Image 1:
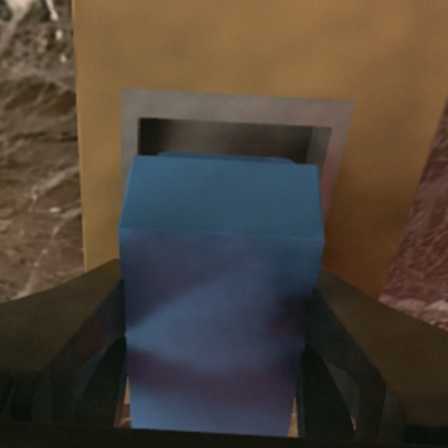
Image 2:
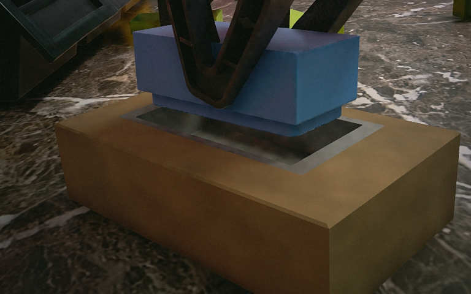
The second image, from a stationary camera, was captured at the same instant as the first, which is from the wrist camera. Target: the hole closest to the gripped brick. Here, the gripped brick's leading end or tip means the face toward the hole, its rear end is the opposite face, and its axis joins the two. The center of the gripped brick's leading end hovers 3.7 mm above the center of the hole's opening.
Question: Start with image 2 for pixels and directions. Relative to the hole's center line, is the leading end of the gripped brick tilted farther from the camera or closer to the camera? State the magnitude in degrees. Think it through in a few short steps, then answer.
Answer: If it were straight, the gripped brick would be seen about 70° from end-on
It's seen about 74° from end-on
Its rear end leans 74 - 70 = 4° farther from the camera, so its leading end points closer to the camera
Answer: closer, 4 degrees

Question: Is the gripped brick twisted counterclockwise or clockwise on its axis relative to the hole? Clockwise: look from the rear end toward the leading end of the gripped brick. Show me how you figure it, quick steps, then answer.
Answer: Across its leading end, its midline runs from (177, 95) to (321, 126)
Matched to the hole, that would run from (180, 94) to (318, 127)
So it's rolled about 3° counterclockwise
Answer: counterclockwise

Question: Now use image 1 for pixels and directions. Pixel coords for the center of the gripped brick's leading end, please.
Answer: (218, 270)

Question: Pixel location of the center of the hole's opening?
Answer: (219, 257)

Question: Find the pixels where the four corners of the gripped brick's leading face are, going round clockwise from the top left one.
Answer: (150, 149), (301, 157), (271, 363), (155, 356)

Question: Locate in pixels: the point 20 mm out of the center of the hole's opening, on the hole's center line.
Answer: (222, 332)

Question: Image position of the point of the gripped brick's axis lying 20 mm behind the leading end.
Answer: (214, 347)

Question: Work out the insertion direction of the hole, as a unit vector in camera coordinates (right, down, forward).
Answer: [-0.02, -0.69, 0.73]

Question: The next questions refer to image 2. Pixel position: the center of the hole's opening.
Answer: (242, 120)

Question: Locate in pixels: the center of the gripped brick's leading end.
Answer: (242, 109)

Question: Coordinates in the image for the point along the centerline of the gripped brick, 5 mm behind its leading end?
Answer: (242, 94)

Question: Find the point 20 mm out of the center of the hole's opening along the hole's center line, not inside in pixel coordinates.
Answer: (238, 59)

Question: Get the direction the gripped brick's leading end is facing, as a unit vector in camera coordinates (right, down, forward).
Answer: [0.03, 0.94, 0.34]

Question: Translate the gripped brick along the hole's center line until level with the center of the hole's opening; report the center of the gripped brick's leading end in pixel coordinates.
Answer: (243, 120)

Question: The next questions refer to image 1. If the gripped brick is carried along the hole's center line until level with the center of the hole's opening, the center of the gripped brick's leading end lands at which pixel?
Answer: (218, 257)
